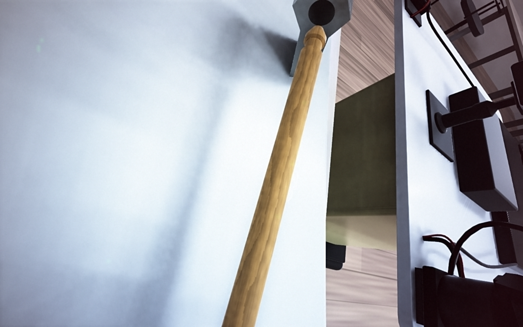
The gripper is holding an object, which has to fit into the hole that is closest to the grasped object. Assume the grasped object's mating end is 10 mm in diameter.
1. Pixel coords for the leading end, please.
(317, 30)
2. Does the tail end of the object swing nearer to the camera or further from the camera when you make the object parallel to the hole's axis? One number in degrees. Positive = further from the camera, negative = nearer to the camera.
-4
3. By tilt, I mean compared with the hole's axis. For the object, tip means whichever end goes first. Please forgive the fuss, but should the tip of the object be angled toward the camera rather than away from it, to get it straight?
No
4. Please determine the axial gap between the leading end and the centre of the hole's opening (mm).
11.0
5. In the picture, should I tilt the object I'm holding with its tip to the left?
Yes
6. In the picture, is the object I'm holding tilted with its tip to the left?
No
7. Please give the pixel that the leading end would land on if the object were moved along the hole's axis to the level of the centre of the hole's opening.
(320, 15)
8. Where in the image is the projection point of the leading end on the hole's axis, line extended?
(318, 28)
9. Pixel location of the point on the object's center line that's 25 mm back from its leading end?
(306, 72)
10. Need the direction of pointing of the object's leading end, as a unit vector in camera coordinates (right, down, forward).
[0.27, -0.91, 0.30]
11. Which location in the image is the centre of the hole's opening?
(321, 13)
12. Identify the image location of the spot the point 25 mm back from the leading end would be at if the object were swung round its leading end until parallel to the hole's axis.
(310, 69)
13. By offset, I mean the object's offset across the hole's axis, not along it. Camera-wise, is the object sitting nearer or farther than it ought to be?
farther
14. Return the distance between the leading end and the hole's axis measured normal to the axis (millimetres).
1.1
